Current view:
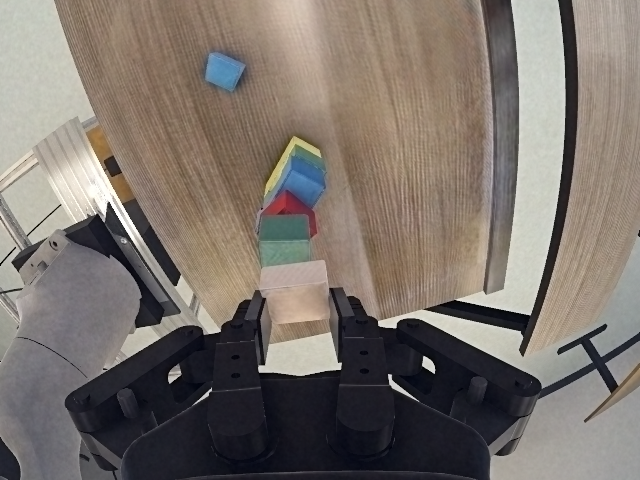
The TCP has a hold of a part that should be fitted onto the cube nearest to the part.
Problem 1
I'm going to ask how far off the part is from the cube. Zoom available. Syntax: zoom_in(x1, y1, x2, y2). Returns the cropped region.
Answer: zoom_in(200, 200, 350, 350)
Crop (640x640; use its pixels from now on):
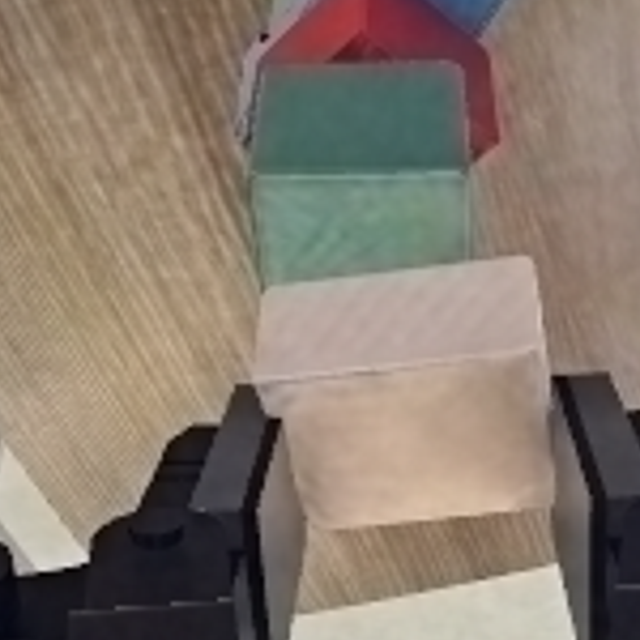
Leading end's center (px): (415, 351)
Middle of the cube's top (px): (363, 259)
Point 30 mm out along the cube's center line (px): (361, 413)
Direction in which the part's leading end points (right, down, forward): [-0.06, -0.66, 0.75]
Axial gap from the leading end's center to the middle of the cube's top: 28.0 mm
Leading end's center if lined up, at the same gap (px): (361, 401)
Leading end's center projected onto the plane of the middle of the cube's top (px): (411, 210)
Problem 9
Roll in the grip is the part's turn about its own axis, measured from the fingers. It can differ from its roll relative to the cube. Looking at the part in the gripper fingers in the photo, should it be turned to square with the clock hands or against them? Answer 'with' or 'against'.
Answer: with
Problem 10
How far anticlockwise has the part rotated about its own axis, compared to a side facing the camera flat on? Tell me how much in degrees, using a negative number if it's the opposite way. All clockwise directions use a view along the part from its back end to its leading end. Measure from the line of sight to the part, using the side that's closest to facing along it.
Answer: 9
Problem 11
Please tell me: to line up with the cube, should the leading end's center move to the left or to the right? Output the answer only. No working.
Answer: Left
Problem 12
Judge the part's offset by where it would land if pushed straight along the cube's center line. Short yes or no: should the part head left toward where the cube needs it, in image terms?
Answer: Yes
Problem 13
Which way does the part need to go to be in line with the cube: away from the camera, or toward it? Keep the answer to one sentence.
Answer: It needs to go away from the camera.
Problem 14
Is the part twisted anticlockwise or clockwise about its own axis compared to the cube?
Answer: Anticlockwise
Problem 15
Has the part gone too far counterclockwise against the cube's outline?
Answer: Yes
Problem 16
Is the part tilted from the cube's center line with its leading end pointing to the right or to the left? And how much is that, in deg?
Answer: 0°
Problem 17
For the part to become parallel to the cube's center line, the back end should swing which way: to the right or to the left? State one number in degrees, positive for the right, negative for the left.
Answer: 0
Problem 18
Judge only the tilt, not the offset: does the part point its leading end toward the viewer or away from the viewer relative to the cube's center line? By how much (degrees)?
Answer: Toward, 6°
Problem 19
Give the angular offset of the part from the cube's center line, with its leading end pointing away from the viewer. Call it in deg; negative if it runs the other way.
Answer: -6
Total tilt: 6°
